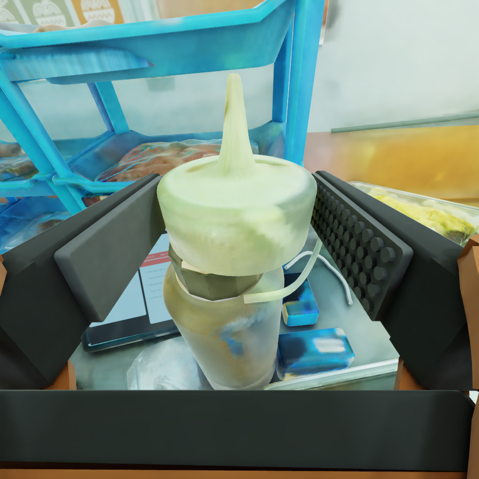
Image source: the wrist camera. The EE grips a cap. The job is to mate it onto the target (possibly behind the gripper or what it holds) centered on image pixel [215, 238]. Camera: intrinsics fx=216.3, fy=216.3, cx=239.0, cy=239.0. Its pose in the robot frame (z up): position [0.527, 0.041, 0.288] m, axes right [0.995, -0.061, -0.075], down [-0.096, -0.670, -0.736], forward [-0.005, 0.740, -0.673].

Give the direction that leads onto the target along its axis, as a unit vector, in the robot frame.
[0.00, 0.00, -1.00]
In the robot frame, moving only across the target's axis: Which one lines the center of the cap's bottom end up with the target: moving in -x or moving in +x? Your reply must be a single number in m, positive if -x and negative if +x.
0.0143
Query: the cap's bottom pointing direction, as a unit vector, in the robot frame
[-0.06, -0.07, -1.00]
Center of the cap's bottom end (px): [238, 227]
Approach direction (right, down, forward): [0.07, 0.74, 0.67]
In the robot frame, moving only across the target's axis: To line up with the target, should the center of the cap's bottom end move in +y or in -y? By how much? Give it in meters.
+y, 0.0171 m
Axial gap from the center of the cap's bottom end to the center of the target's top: 0.0204 m
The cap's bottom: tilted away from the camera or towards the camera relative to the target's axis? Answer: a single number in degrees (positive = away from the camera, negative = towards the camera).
-4
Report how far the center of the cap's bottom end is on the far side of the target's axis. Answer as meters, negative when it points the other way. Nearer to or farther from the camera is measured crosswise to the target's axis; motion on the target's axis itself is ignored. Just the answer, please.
-0.0182
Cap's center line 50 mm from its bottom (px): [234, 107]
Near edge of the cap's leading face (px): [250, 276]
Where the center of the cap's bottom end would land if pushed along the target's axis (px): [241, 256]
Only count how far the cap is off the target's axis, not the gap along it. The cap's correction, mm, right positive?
-12.8 mm
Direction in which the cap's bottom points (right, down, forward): [0.02, 0.79, 0.62]
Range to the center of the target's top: 13.2 cm
